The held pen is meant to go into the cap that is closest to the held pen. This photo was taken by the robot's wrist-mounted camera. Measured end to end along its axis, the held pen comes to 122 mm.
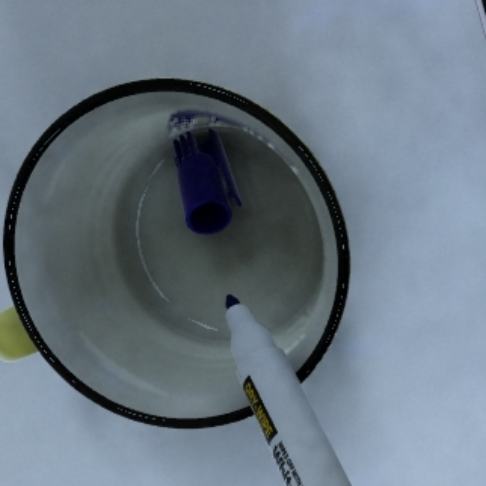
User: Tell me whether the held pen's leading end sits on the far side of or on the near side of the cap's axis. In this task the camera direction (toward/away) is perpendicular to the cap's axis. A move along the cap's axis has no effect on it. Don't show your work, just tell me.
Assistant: Far side
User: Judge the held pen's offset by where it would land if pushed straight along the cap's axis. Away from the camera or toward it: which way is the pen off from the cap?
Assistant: away
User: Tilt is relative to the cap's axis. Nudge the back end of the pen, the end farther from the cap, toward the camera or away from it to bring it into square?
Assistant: Away from it
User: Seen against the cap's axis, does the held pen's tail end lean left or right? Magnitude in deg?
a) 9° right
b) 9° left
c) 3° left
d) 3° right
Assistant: a
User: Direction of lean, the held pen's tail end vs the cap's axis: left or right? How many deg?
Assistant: Right, 9°
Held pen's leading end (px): (228, 295)
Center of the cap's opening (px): (209, 217)
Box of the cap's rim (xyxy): [189, 202, 228, 232]
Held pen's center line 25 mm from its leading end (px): (256, 355)
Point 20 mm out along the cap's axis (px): (219, 260)
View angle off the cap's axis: 43°
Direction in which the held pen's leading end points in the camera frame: [-0.37, -0.73, 0.57]
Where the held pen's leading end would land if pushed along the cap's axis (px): (210, 222)
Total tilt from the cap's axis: 9°
